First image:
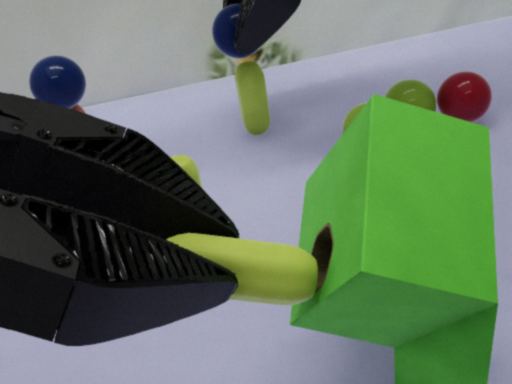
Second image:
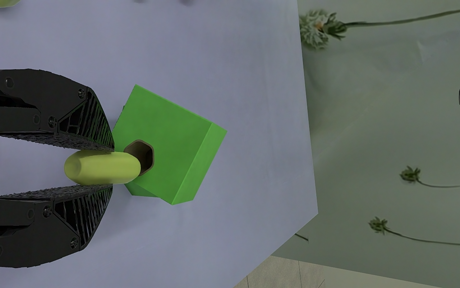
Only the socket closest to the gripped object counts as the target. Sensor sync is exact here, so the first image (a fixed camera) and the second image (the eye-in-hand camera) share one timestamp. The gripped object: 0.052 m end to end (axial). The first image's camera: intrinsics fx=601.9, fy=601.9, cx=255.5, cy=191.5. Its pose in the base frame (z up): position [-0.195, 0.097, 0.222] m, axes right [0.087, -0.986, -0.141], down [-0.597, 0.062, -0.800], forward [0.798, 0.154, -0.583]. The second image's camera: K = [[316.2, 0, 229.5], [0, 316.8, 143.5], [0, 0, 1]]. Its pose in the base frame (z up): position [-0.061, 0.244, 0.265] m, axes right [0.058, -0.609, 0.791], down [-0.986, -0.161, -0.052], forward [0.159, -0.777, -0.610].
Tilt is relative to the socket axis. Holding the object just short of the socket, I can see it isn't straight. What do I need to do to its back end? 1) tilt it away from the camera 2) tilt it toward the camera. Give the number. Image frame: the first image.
2
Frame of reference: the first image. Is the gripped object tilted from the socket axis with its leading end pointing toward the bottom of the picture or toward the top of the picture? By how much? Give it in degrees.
Up, 6.2°
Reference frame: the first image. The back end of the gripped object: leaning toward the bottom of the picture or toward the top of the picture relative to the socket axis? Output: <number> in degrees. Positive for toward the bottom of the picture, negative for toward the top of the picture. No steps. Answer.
6.2
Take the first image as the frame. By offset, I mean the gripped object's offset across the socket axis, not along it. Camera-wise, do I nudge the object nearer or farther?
farther
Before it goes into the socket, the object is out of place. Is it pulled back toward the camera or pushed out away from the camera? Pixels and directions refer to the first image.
Pulled back
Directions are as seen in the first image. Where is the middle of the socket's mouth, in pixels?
[319, 258]
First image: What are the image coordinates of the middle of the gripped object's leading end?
[313, 278]
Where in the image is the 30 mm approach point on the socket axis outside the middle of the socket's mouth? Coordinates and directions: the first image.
[237, 239]
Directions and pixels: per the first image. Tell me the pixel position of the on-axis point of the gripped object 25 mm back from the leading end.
[241, 269]
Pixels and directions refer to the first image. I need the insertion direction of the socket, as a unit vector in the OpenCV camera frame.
[0.96, 0.24, 0.17]
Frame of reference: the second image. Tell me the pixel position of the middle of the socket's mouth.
[138, 157]
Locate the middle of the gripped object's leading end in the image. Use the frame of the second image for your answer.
[133, 168]
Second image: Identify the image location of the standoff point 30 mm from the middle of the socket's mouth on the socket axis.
[114, 155]
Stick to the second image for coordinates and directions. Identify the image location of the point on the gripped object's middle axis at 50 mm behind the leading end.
[75, 167]
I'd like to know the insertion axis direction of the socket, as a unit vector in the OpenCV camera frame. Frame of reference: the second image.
[0.22, 0.09, 0.97]
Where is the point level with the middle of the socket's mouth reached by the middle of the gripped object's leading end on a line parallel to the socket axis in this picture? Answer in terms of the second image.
[134, 168]
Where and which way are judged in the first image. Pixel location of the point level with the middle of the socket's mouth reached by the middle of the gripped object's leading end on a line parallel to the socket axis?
[318, 279]
